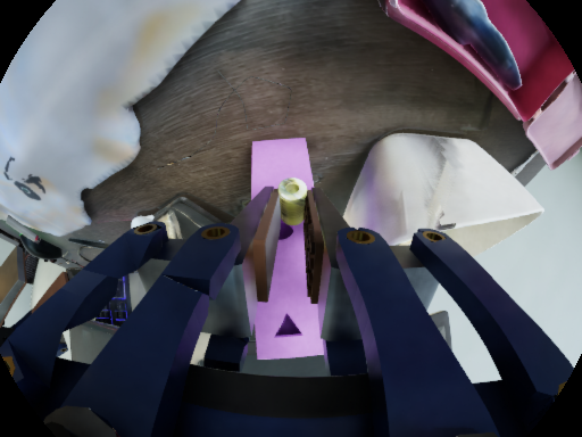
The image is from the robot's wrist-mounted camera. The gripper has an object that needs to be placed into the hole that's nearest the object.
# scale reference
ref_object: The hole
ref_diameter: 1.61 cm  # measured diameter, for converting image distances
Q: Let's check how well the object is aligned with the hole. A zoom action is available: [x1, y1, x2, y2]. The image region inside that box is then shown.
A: [240, 150, 360, 270]
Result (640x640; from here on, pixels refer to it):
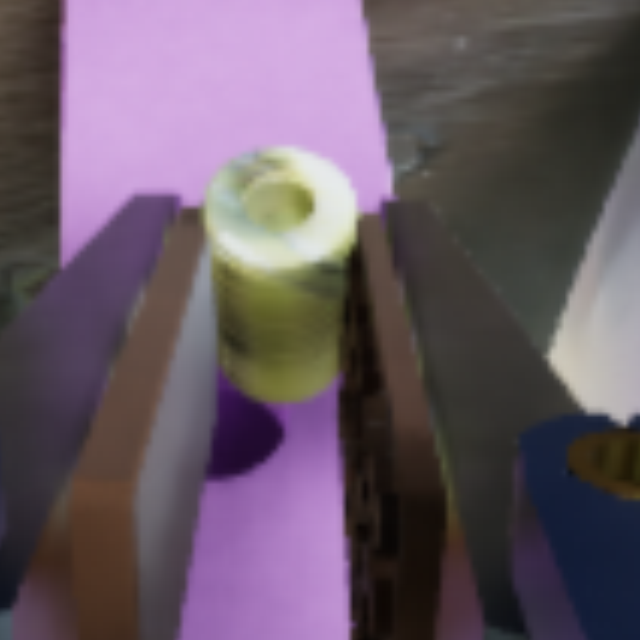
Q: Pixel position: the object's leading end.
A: (281, 349)
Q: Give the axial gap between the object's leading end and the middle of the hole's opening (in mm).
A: 8.1 mm
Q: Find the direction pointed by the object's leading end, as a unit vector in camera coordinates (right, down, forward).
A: [0.01, 0.51, 0.86]
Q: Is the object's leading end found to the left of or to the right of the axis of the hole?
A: Right
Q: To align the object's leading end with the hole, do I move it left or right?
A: Left
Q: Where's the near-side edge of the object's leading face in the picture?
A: (285, 408)
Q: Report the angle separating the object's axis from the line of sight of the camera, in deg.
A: 31°
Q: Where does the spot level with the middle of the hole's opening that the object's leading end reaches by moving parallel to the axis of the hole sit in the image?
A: (280, 385)
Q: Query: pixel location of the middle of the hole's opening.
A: (212, 405)
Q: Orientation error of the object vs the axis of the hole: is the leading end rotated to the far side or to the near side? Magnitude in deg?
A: Near side, 5°
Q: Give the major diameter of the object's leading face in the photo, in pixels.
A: 131 px
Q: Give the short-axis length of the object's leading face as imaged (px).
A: 113 px
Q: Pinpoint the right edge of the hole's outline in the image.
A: (292, 400)
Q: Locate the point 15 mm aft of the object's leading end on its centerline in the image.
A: (280, 257)
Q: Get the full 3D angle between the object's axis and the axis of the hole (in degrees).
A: 5°
